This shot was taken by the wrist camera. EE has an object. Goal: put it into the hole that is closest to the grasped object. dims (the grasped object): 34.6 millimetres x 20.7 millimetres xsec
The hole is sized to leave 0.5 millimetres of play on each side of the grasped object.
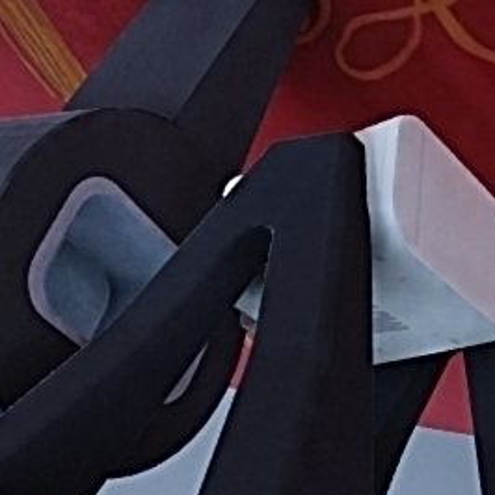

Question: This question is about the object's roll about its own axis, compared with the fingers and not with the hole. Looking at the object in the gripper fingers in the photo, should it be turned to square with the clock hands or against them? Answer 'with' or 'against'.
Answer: against

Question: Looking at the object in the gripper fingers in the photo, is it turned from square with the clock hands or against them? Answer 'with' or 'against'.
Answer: with

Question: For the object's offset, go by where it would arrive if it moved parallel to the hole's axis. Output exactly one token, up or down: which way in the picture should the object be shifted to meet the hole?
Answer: down

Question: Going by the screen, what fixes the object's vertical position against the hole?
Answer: Bring it lower

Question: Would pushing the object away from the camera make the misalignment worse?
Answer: Yes

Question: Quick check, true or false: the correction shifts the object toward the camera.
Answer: True

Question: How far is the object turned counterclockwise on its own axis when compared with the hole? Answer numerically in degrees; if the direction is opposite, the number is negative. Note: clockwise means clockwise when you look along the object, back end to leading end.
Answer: +5

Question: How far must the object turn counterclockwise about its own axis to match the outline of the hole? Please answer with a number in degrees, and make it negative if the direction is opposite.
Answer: -5

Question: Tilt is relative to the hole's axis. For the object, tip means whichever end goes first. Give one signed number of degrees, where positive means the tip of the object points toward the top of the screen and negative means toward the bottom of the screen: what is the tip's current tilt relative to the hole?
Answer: -15

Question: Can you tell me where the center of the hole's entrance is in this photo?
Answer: (133, 296)

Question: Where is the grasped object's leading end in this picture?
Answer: (218, 296)

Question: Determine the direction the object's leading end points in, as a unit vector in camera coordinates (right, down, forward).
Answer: [-0.79, 0.32, 0.52]

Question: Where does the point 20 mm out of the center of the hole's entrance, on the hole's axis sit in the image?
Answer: (224, 308)

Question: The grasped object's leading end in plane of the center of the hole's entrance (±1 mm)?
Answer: no

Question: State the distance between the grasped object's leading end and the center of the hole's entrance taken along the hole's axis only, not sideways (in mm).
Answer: 10.8 mm

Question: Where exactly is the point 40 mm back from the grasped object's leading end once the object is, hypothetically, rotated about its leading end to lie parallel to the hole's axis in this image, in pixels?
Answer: (440, 315)

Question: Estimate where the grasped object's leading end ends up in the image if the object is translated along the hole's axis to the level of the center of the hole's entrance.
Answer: (172, 290)
